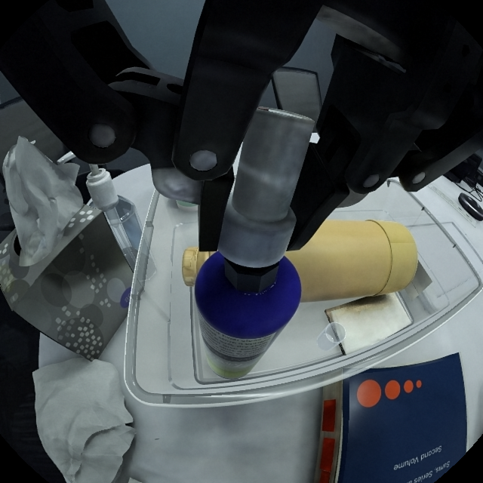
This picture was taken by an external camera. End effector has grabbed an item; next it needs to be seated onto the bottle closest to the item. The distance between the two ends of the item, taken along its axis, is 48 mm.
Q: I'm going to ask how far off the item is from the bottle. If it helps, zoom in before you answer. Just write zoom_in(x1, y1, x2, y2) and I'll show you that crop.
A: zoom_in(60, 90, 350, 380)
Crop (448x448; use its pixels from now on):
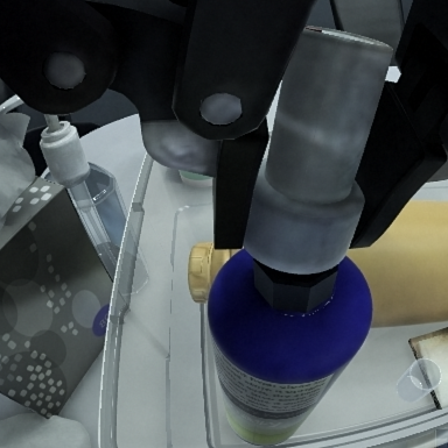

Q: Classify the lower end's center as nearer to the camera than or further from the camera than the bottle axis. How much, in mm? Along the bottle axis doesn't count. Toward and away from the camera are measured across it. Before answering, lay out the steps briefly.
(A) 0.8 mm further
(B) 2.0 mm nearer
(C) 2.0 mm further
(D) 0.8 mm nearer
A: Lower end at (293,233), bottle at (297,251)
Gap along the axis ≈ 4.7 mm
Pushed straight on, it lands at (292,245)
Its miss has a component of 5.7 px further from the camera
Scale that way ≈ 2.92 px/mm
Offset = 5.7 / 2.92 = 2.0 mm
So: C

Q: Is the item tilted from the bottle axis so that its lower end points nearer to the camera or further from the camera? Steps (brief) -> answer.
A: If it were straight, the item would be seen about 44° from end-on
It's seen about 50° from end-on
Its top leans 50 - 44 = 6° further from the camera, so its lower end points nearer to the camera
So: nearer
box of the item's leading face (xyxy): [237, 200, 348, 274]
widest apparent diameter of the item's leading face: 113 px
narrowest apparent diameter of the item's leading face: 72 px
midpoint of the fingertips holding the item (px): (290,216)
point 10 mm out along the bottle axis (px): (300,223)
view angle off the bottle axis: 41°
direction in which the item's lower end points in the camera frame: [-0.14, 0.75, 0.65]
